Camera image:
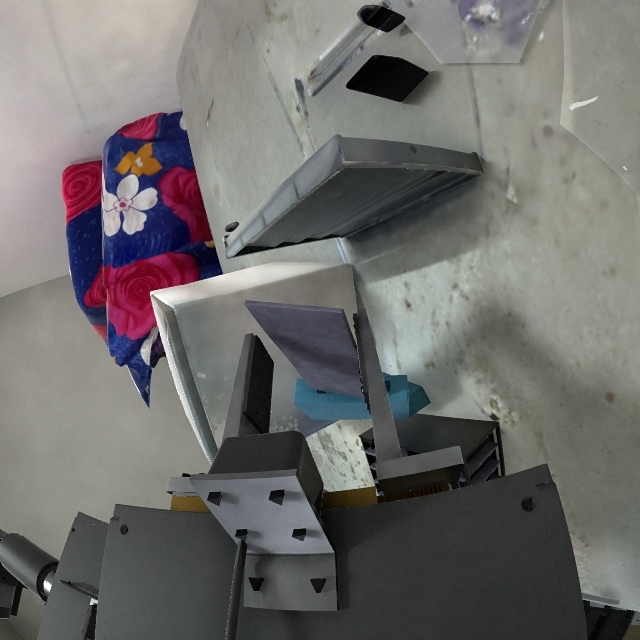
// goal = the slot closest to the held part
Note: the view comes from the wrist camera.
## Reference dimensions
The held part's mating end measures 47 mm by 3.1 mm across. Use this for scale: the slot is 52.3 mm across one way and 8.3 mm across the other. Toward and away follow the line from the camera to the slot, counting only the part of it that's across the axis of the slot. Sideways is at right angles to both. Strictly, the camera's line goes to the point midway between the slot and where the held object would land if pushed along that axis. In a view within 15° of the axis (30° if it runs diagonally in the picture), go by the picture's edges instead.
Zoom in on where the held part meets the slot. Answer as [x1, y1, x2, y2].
[250, 240, 440, 430]
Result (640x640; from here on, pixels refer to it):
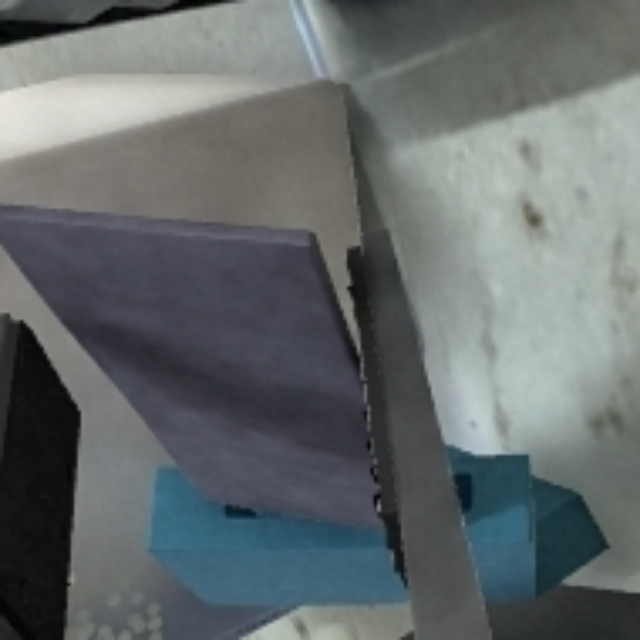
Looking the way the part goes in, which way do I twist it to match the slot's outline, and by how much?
Counterclockwise, 11°
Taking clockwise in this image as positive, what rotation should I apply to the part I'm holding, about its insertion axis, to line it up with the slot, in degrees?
-11°
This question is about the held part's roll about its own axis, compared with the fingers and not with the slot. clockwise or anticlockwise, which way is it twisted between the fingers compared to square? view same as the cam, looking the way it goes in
clockwise
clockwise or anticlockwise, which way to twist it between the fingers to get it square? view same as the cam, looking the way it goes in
anticlockwise
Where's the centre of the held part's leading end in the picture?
(311, 514)
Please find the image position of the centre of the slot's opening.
(346, 496)
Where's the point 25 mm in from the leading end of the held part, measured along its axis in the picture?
(283, 469)
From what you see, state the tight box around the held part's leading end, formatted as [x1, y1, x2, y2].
[205, 490, 422, 538]
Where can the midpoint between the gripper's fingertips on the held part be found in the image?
(203, 335)
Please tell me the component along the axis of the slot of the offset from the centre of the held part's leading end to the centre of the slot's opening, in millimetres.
2
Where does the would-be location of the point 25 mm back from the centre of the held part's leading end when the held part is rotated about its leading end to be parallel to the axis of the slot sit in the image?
(284, 471)
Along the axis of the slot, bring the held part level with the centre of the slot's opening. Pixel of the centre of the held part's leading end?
(312, 516)
